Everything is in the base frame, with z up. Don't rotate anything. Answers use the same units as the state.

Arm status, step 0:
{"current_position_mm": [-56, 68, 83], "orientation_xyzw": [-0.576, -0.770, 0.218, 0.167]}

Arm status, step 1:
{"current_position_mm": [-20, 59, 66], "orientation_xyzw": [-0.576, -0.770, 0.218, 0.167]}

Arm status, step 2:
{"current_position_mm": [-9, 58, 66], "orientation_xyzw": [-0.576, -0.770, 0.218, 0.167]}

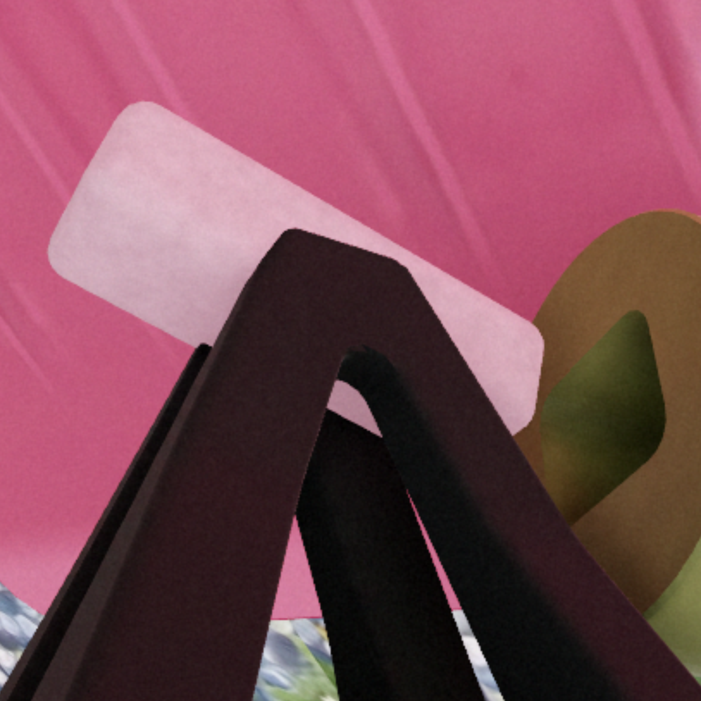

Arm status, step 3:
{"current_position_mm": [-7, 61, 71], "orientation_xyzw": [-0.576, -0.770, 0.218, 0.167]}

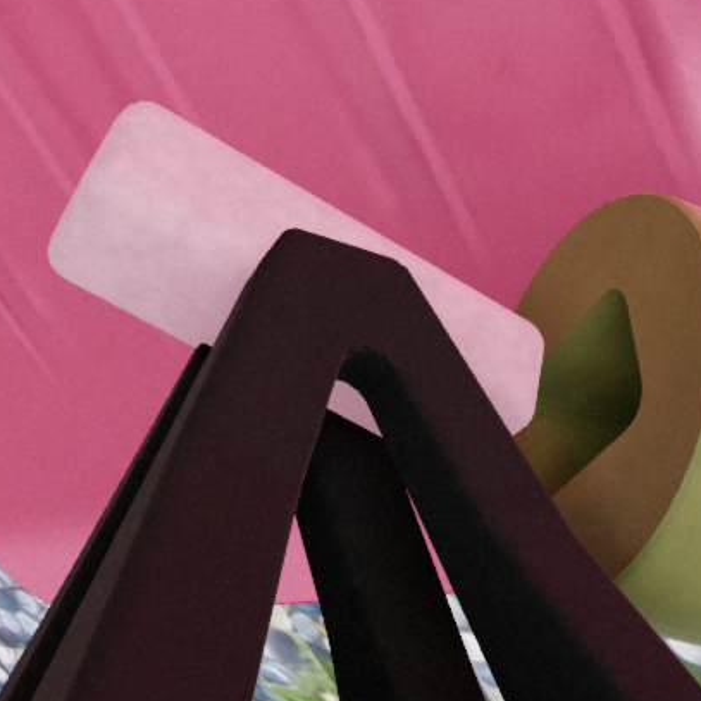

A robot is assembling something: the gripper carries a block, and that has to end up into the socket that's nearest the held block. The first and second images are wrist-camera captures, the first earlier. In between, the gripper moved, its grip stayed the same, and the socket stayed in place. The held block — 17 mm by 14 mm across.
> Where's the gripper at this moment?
[-7, 61, 71]
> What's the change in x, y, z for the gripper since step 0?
[49, -7, -12]
